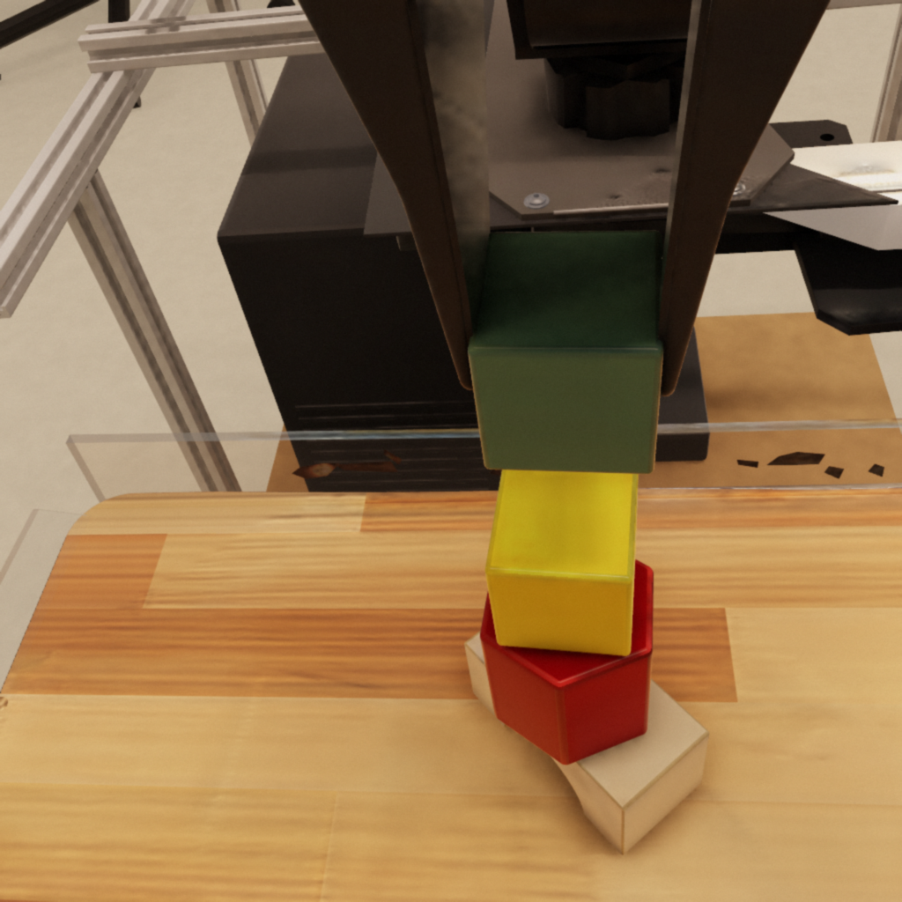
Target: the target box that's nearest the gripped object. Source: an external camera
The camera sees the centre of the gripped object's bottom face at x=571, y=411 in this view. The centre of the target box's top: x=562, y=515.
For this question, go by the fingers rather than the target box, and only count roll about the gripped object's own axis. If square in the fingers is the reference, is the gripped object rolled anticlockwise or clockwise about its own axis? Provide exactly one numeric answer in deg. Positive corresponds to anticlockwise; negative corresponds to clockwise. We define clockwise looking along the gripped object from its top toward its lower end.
1

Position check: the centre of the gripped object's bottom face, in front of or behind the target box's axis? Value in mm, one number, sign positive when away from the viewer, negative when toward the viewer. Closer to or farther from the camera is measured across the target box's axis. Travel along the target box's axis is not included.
1.9

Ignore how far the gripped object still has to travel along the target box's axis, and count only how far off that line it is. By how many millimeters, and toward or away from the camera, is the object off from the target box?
1.9 mm away from the camera.

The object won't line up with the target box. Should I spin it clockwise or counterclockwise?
Spin it 2° clockwise.

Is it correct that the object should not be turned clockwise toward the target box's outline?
No

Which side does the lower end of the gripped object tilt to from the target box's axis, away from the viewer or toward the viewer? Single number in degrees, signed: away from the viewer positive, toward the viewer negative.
3

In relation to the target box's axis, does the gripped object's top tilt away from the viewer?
no
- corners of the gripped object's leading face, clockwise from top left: x=499, y=354, x=653, y=356, x=654, y=477, x=483, y=472
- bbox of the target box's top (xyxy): [482, 457, 638, 580]
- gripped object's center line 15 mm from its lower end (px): x=570, y=353
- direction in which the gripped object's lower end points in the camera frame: [0.12, 0.63, 0.77]
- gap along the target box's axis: 27.8 mm
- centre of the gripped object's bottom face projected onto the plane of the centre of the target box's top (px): x=575, y=507
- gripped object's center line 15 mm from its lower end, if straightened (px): x=569, y=350
